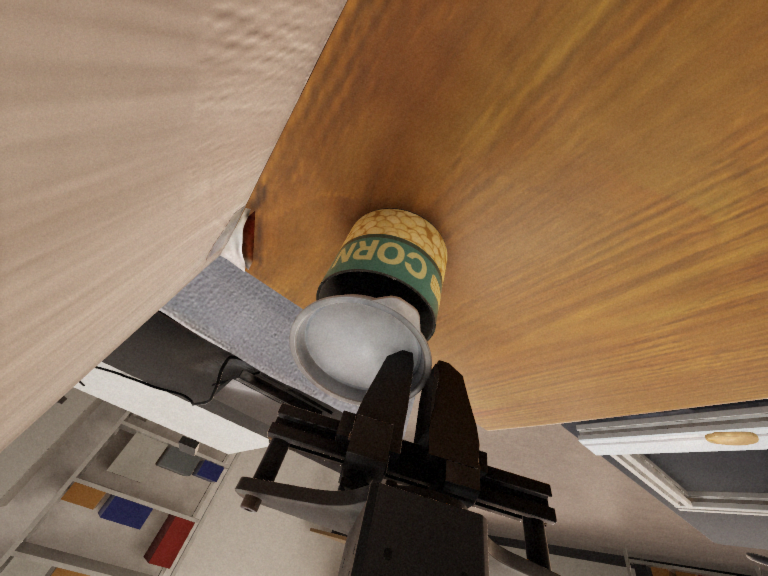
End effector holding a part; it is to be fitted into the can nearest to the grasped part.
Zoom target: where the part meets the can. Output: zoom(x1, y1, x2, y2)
zoom(270, 160, 510, 400)
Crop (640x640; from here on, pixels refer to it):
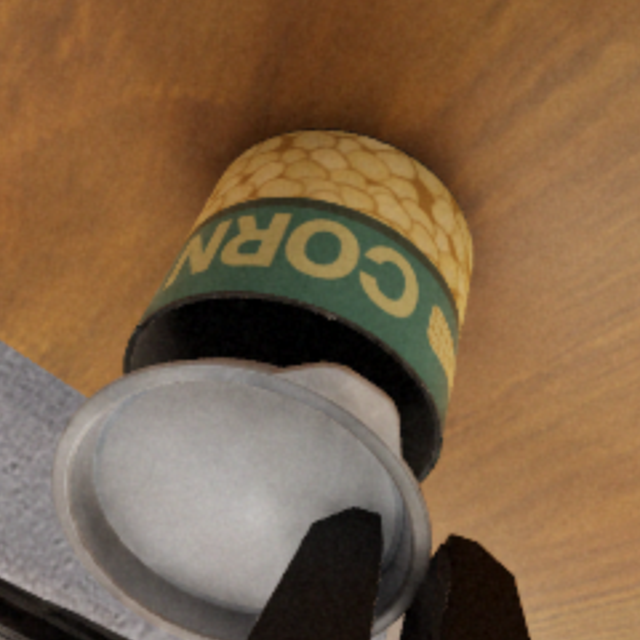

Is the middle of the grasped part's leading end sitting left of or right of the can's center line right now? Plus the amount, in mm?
0.3 mm left

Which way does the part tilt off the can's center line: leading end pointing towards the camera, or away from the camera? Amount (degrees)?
15 deg away

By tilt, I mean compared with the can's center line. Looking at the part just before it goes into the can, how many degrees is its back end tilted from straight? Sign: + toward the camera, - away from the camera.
+15°
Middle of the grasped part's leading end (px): (246, 496)
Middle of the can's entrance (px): (277, 415)
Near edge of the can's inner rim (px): (315, 311)
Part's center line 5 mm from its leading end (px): (239, 515)
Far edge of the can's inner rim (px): (249, 492)
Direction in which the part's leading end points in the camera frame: [0.19, -0.50, 0.84]
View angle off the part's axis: 44 deg
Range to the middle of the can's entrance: 15.8 cm
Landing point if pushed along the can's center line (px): (276, 414)
